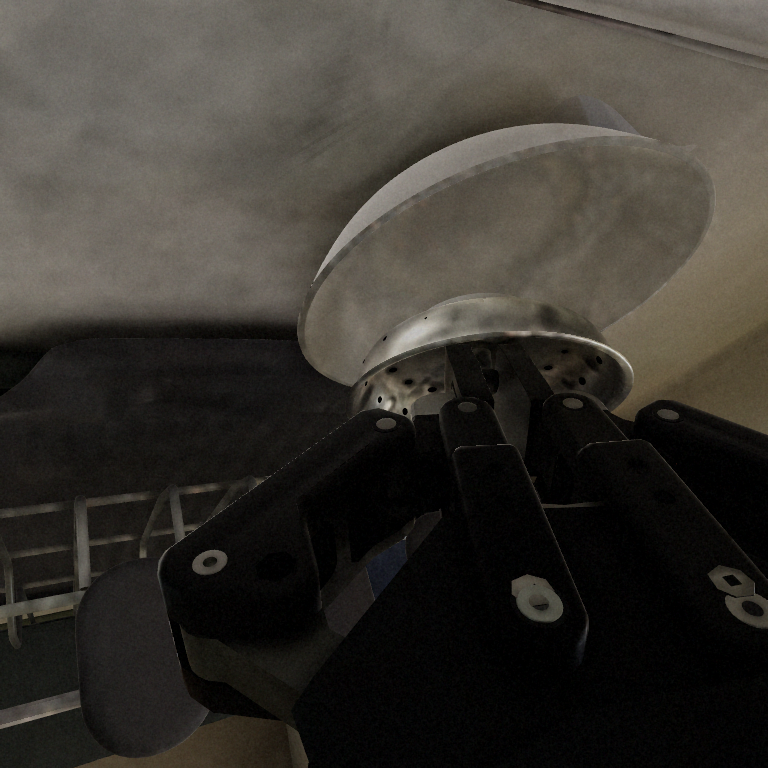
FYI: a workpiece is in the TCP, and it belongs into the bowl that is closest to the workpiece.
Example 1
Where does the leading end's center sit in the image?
[474, 329]
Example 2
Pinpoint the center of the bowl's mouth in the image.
[499, 301]
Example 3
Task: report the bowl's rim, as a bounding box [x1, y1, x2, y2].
[307, 146, 704, 388]
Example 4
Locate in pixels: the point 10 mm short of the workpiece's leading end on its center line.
[478, 358]
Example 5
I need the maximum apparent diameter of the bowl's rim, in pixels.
422 px
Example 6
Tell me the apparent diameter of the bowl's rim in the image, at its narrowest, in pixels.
191 px
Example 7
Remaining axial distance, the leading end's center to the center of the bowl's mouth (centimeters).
1.40 cm
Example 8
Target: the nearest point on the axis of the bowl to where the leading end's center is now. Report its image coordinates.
[513, 337]
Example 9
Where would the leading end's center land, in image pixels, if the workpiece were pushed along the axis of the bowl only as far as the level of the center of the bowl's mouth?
[460, 290]
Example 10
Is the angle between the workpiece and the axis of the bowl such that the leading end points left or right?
Right
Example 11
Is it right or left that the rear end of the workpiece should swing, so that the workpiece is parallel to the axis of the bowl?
Right
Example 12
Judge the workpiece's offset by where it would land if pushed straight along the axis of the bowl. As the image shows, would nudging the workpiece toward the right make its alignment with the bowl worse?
No
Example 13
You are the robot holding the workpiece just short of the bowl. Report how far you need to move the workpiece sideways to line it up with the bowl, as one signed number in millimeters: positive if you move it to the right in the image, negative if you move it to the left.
+10.4 mm
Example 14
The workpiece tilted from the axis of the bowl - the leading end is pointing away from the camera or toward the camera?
Away
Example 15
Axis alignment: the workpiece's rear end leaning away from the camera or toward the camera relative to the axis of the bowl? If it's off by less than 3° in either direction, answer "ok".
Toward
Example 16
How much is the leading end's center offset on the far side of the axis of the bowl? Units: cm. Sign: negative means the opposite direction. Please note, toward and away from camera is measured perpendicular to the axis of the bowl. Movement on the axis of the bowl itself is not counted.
-1.66
